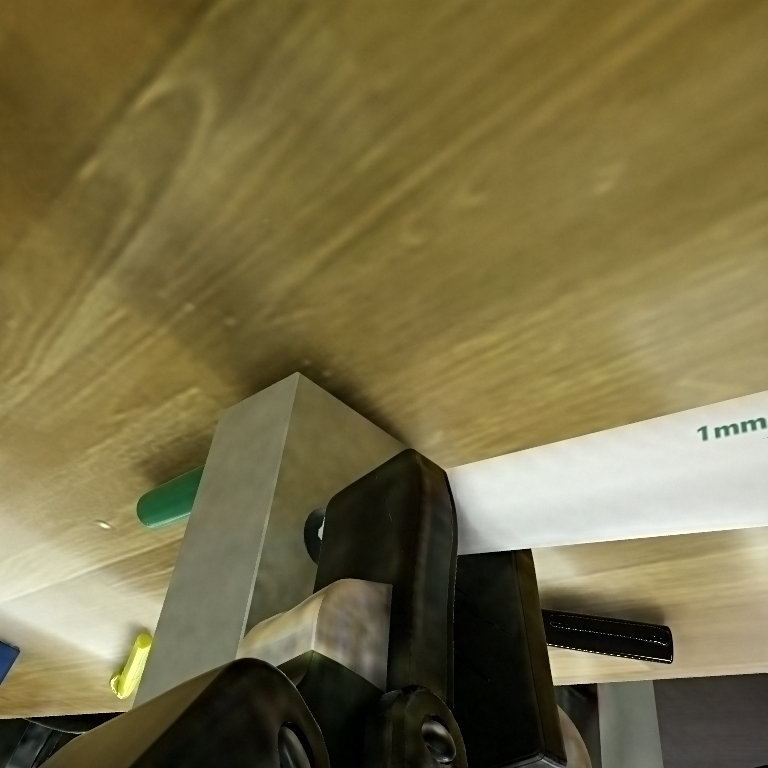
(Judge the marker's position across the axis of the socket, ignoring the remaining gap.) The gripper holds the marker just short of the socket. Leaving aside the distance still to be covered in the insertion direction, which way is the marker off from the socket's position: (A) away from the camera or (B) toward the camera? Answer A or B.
B

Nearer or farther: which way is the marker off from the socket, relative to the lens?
Nearer

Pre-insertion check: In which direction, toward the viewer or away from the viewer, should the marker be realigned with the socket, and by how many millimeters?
Away from the viewer, 3.8 mm

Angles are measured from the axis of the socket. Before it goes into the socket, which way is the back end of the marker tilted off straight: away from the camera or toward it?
The back end is tilted 9° toward the camera.

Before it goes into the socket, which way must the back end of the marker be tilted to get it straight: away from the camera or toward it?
The back end must be tilted 9° away from the camera.

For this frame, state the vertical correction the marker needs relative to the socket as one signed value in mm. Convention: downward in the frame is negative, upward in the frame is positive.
-1.1 mm

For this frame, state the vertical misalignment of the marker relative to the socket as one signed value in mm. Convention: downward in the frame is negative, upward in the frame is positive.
+1.1 mm

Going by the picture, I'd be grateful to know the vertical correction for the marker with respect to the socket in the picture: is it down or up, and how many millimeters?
Down, 1.1 mm

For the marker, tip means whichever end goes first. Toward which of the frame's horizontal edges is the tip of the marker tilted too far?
Toward the top edge
